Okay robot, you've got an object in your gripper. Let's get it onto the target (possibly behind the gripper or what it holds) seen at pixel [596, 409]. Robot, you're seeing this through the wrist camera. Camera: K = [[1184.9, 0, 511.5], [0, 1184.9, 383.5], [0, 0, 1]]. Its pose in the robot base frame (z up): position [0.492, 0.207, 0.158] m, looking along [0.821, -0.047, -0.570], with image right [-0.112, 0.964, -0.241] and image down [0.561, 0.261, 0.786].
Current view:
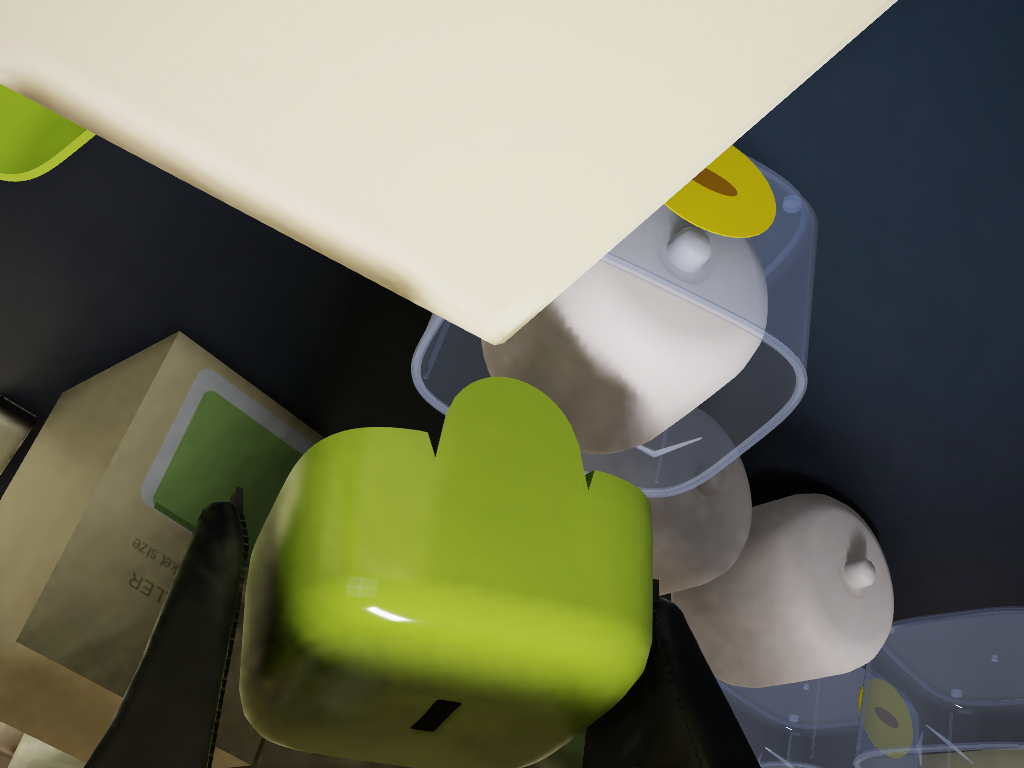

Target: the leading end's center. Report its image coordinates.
(444, 478)
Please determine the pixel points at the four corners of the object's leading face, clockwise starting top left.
(477, 369), (549, 387), (419, 563), (359, 552)
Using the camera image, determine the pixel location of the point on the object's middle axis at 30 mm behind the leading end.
(435, 709)
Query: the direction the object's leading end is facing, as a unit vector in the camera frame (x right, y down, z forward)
[0.00, -0.81, 0.59]
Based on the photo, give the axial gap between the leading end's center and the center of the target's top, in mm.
16.0 mm
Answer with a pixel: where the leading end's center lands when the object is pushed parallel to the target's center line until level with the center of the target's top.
(477, 379)
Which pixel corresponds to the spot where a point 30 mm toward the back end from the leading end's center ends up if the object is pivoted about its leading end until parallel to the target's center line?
(371, 702)
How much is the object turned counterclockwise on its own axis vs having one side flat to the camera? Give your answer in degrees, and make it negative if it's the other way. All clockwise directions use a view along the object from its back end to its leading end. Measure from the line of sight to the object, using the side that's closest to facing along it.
-18
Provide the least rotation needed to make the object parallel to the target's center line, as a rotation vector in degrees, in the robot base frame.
[14, 2, 0]
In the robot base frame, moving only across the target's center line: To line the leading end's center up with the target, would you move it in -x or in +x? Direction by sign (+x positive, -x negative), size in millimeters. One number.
-0.4
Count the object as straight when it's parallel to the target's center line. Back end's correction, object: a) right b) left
b
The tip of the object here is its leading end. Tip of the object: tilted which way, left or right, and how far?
14° to the left
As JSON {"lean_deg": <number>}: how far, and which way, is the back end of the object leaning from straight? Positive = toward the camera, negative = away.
{"lean_deg": 2}
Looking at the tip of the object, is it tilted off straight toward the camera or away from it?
Away
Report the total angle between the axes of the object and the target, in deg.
14°
